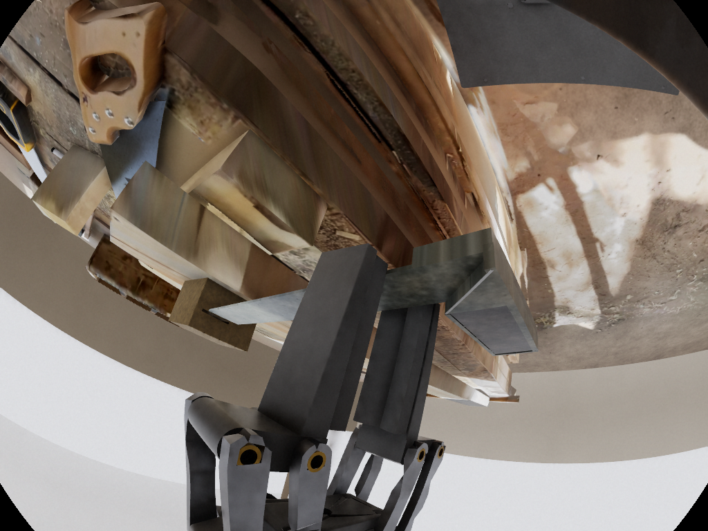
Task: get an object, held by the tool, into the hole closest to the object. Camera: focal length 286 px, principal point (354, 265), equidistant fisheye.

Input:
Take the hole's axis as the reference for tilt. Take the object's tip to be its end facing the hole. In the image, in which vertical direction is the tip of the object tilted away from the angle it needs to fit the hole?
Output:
Down
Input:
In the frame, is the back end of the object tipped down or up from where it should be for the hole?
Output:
up
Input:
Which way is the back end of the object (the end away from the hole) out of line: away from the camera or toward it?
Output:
Toward it
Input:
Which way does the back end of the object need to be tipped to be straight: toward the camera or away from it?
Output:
The back end needs to be tipped away from the camera.
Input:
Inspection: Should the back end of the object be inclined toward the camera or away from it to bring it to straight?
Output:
The back end should be inclined 6° away from the camera.
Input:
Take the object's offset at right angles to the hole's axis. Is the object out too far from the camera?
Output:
No
